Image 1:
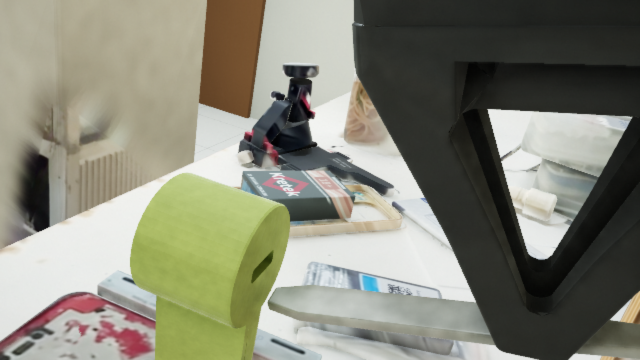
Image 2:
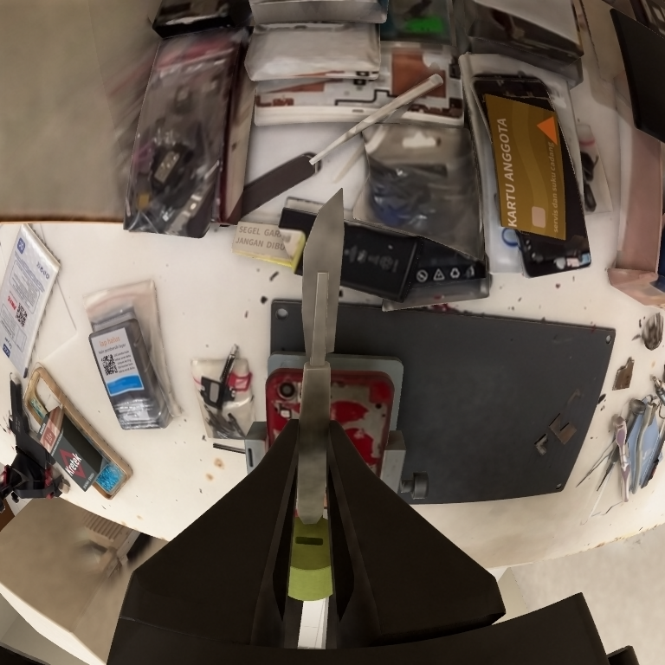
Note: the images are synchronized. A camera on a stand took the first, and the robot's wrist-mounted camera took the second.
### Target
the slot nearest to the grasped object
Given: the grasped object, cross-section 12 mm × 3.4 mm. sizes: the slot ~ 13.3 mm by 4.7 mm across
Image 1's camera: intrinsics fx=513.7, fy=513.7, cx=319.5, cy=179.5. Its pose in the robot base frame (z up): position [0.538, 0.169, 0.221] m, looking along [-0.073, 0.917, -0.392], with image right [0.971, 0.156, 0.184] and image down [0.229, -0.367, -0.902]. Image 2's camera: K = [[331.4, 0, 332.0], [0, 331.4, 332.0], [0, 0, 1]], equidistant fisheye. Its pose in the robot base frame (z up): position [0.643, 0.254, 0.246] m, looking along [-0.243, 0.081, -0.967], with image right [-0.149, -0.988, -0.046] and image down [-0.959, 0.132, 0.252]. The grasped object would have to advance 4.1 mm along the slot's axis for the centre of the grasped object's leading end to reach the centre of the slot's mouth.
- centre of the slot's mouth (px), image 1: (262, 266)
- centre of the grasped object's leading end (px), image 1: (271, 298)
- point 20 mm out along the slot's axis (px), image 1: (329, 291)
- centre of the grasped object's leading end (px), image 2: (310, 521)
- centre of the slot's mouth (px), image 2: (309, 540)
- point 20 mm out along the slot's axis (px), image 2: (309, 513)
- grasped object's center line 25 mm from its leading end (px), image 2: (310, 498)
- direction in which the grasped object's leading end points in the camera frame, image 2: [-0.07, 0.84, 0.54]
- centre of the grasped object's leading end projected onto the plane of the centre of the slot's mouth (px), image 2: (309, 526)
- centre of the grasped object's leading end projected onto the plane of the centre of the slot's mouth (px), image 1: (259, 293)

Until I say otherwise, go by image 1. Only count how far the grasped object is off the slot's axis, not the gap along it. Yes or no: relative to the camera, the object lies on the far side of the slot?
Yes

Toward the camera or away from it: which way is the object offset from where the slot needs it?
Away

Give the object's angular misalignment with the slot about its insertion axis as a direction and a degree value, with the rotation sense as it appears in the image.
anticlockwise 11 deg

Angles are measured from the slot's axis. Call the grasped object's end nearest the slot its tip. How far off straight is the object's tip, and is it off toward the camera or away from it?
13°, away from the camera

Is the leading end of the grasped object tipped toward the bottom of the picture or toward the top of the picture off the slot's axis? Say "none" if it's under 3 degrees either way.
down

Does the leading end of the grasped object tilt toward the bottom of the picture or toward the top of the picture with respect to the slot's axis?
down

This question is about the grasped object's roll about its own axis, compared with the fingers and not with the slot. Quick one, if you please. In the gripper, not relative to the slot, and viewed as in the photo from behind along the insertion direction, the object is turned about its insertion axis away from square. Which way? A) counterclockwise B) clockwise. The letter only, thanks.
A

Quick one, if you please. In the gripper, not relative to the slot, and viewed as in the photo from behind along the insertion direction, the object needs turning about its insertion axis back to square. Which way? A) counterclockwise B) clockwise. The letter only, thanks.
B

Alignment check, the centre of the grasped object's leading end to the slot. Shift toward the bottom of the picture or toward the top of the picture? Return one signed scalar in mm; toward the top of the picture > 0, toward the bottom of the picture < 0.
7.3

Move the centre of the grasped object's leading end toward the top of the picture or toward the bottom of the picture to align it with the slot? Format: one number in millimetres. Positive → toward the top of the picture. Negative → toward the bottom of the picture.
7.3
